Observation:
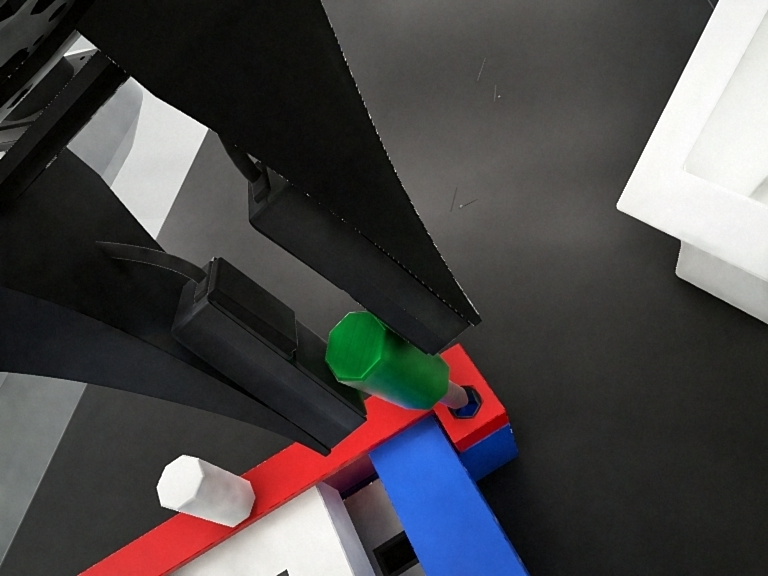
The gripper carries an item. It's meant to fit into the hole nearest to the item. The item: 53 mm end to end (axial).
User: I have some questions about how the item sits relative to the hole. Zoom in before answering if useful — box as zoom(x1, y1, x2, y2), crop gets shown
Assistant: zoom(400, 330, 500, 430)
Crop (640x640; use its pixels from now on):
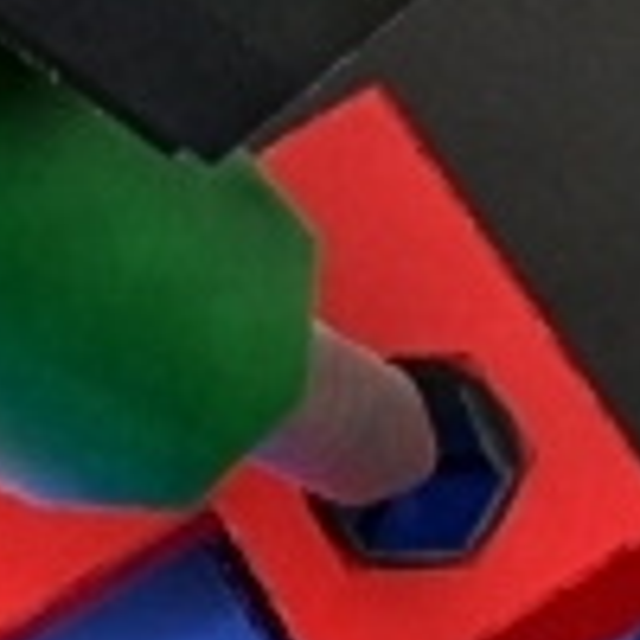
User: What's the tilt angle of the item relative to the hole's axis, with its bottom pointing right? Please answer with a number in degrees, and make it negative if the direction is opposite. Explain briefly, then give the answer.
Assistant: Bottom at [406, 455]
30 mm back along its center line: [68, 280]
If it were straight, that would be at [263, 156]
The difference has a component of 229.6 px left
At about 28.58 px/mm, that's 229.6 / 28.58 = 8.0 mm
Its rear end leans asin(8.0 / 30) = 15° that way, so its bottom points right
Answer: 15
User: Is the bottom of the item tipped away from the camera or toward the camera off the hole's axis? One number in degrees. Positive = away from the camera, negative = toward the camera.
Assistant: 1
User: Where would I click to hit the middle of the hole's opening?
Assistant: [408, 461]
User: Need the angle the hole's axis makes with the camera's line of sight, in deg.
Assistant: 22°
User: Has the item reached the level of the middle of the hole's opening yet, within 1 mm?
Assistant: yes
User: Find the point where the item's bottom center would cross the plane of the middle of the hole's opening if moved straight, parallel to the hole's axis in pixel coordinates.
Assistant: [407, 458]
